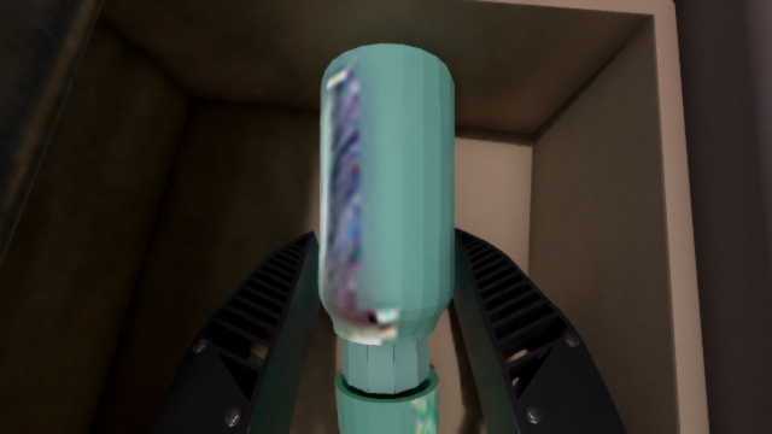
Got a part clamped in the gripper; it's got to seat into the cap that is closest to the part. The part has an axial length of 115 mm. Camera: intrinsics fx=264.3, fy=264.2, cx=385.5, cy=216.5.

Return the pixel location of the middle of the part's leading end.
[386, 367]
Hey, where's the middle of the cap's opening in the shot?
[386, 375]
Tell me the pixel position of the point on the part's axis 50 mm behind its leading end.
[383, 240]
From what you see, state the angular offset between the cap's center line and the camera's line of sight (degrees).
68 degrees
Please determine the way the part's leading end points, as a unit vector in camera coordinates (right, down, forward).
[0.02, 1.00, -0.05]
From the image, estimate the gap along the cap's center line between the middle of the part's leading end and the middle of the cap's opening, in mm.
3.1 mm
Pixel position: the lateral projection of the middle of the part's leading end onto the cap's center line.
[386, 367]
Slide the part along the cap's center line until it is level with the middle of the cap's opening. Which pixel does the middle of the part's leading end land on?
[386, 375]
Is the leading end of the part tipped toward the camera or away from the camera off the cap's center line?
away
